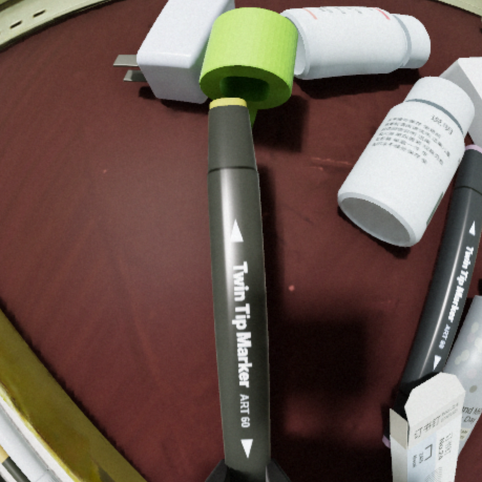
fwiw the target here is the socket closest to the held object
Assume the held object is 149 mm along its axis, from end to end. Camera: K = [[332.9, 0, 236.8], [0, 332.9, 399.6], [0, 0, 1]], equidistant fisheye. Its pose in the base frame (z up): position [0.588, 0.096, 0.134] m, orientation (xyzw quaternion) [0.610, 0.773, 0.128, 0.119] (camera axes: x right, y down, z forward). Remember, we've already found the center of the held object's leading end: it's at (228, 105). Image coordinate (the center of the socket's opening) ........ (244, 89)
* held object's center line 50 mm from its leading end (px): (237, 256)
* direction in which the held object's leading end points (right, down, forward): [-0.06, -0.95, -0.32]
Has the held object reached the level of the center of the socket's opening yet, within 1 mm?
no
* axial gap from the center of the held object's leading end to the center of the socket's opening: 10 mm
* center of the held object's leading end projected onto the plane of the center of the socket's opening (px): (232, 82)
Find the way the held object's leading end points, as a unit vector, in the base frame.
[-0.96, -0.28, -0.02]
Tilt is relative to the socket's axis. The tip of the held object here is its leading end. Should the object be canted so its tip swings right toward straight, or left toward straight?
Right
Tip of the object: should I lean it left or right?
Right.
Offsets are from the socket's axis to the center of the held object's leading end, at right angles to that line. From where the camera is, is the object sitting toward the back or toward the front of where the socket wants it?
front
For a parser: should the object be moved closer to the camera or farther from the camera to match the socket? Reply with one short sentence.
It should be moved farther from the camera.
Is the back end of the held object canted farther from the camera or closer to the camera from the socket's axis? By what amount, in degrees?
closer, 2°
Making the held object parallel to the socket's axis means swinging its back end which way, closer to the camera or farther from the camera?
farther
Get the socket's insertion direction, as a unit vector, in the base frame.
[-1.00, -0.10, 0.00]
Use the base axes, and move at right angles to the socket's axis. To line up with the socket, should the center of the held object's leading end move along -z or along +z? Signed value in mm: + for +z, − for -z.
-4
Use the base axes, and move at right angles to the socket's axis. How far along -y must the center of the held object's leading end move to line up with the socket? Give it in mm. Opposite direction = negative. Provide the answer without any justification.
-4
